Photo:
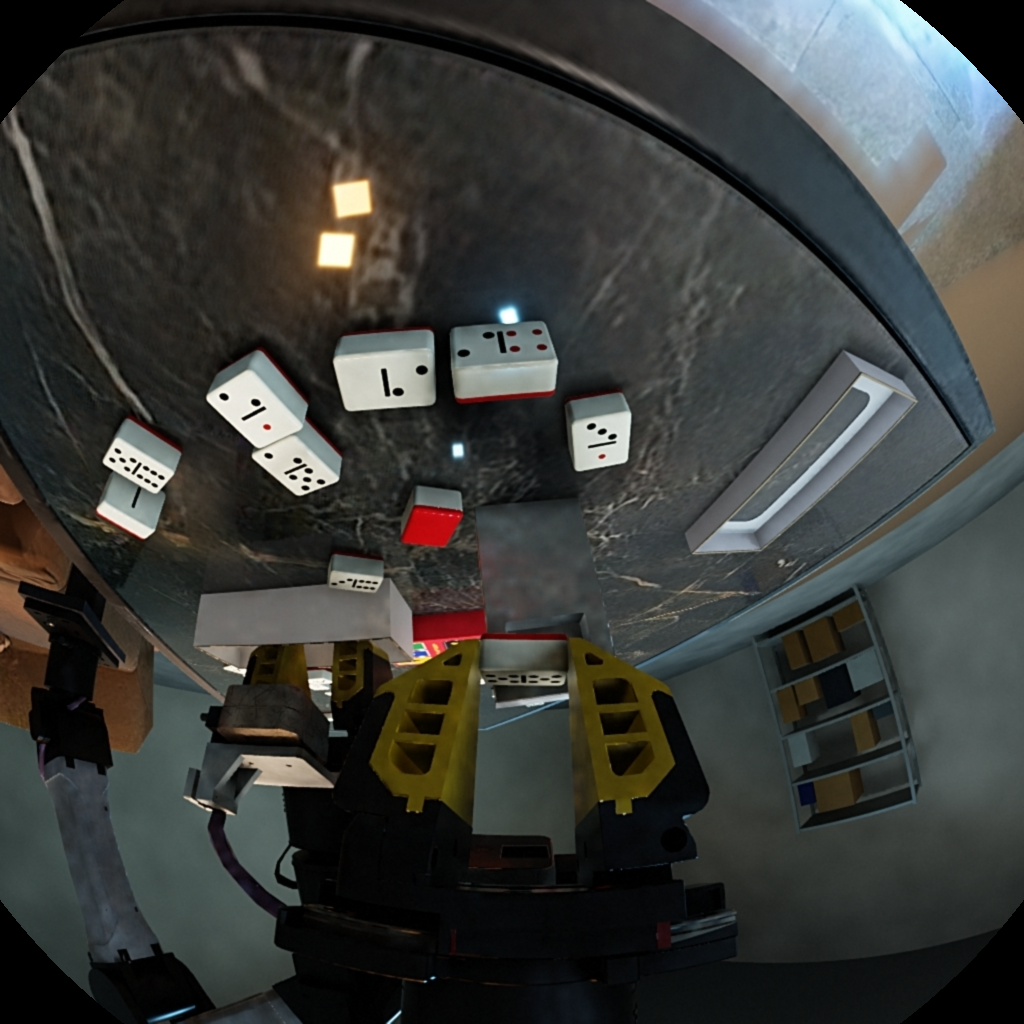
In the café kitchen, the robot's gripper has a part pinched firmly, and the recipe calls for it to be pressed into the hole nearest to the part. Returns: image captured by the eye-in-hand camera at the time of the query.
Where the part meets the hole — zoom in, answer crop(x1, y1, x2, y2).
crop(410, 540, 620, 750)
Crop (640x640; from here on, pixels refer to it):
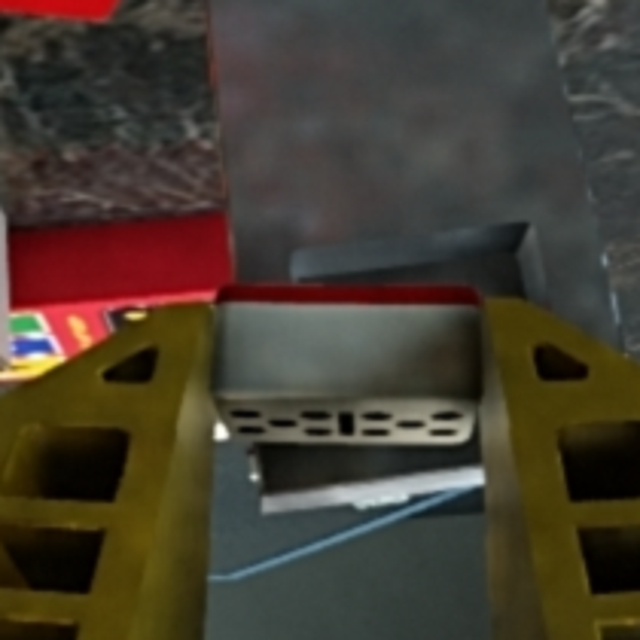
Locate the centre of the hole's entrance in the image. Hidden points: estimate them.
[423, 298]
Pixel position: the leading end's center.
[348, 392]
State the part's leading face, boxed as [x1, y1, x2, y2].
[227, 338, 469, 445]
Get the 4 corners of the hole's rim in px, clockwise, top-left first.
[288, 250], [533, 219], [558, 344], [305, 378]
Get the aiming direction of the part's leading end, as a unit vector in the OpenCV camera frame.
[0.04, 0.58, 0.82]
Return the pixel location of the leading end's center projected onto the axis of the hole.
[431, 274]
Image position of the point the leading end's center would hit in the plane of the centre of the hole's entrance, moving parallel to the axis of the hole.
[344, 410]
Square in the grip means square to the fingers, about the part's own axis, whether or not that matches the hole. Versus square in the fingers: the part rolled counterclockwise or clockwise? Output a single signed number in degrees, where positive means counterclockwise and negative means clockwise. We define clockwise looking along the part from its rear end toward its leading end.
-0.9
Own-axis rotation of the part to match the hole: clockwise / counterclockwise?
counterclockwise
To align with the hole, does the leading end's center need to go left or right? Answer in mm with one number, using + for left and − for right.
-5
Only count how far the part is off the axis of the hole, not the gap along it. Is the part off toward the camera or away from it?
toward
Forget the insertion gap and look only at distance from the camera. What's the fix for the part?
Move it away from the camera.
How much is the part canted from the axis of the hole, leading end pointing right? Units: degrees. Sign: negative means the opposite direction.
+4.5
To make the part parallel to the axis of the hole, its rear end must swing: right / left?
right
